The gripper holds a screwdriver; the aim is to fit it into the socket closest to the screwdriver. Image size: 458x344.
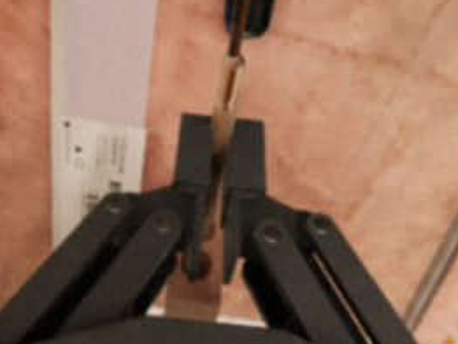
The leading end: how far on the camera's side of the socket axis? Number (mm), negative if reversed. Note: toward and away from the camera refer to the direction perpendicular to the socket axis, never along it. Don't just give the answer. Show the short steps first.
Leading end at (203, 230), socket at (196, 263)
Gap along the axis ≈ 28.9 mm
Pushed straight in, it lands at (195, 272)
Its miss has a component of 9.0 px nearer to the camera
Scale that way ≈ 2.78 px/mm
Offset = 9.0 / 2.78 = 3.2 mm
Answer: 3.2
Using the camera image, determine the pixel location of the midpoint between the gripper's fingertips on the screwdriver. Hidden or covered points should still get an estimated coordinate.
(218, 129)
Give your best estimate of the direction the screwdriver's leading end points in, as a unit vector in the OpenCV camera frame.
[-0.08, 0.72, 0.69]
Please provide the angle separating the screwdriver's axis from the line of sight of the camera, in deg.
30 deg
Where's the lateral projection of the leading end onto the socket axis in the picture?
(203, 220)
